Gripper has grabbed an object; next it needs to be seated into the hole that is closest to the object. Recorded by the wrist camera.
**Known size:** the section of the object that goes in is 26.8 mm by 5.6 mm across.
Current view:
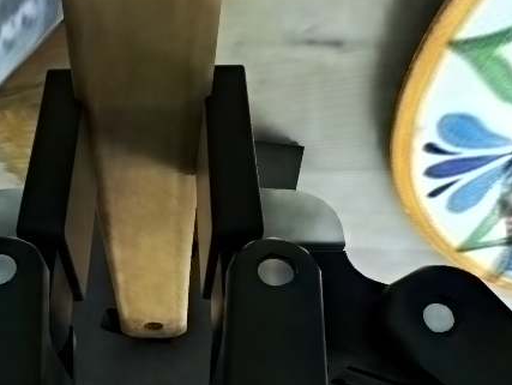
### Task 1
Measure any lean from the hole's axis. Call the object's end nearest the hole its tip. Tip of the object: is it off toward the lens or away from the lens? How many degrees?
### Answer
Away from the lens, 5°
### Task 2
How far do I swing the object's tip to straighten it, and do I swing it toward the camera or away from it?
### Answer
5°, toward the camera
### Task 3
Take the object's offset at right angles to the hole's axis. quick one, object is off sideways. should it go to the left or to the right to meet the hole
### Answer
to the left
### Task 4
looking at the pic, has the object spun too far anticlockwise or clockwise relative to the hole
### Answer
anticlockwise
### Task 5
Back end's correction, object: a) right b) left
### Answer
b
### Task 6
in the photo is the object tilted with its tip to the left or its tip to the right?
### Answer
left
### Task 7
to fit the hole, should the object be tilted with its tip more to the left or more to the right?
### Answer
right
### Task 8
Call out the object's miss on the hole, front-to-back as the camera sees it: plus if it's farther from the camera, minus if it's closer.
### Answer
-6 mm
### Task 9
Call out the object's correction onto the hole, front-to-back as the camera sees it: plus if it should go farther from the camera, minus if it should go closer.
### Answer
+6 mm
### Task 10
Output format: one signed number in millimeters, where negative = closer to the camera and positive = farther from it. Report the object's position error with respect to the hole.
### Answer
-6
